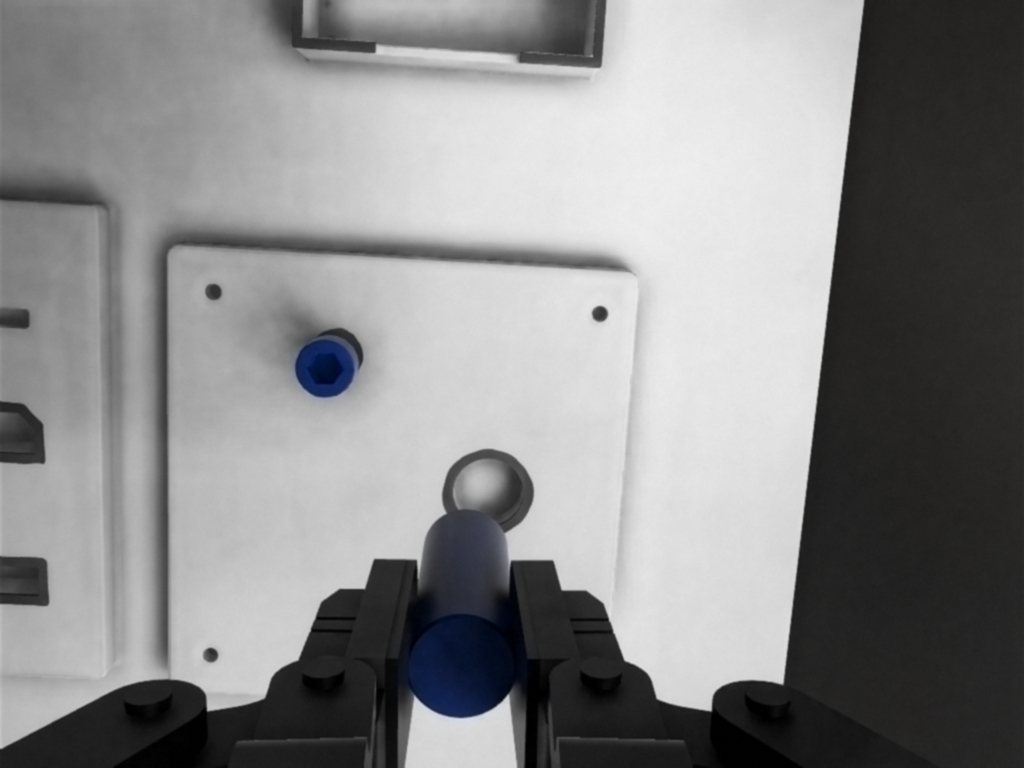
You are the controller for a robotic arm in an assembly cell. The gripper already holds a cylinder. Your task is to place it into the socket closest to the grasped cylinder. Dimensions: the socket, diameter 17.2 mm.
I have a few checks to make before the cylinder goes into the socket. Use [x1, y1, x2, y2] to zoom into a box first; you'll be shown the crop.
[290, 370, 610, 690]
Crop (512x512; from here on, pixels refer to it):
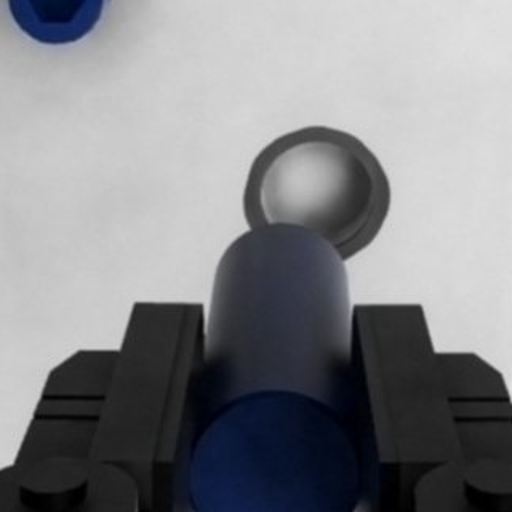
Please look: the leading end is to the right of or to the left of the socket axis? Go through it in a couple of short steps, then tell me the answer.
Leading end at [281, 285], socket at [317, 196]
Gap along the axis ≈ 48.2 mm
Pushed straight in, it lands at [286, 175]
Its miss has a component of 31.1 px to the left
Scale that way ≈ 6.6 px/mm
Offset = 31.1 / 6.6 = 4.7 mm
Answer: left
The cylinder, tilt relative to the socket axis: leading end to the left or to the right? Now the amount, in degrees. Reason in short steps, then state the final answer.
Leading end at [281, 285]
30 mm back along its center line: [277, 389]
If it were straight, that would be at [276, 387]
The difference has a component of 1.2 px to the right
At about 9.8 px/mm, that's 1.2 / 9.8 = 0.1 mm
Its rear end leans asin(0.1 / 30) = 0° that way
Answer: 0°
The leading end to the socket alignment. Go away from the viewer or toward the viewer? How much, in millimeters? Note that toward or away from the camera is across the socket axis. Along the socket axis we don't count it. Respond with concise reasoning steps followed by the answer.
Leading end at [281, 285], socket at [317, 196]
Gap along the axis ≈ 48.2 mm
Pushed straight in, it lands at [286, 175]
Its miss has a component of 20.9 px toward the viewer
Scale that way ≈ 6.37 px/mm
Offset = 20.9 / 6.37 = 3.3 mm
Answer: 3.3 mm away
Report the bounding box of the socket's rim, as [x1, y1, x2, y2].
[261, 142, 373, 250]
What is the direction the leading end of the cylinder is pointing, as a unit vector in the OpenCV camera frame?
[-0.03, -0.19, 0.98]
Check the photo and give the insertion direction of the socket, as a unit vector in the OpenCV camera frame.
[-0.03, -0.18, 0.98]
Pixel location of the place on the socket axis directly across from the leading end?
[319, 311]
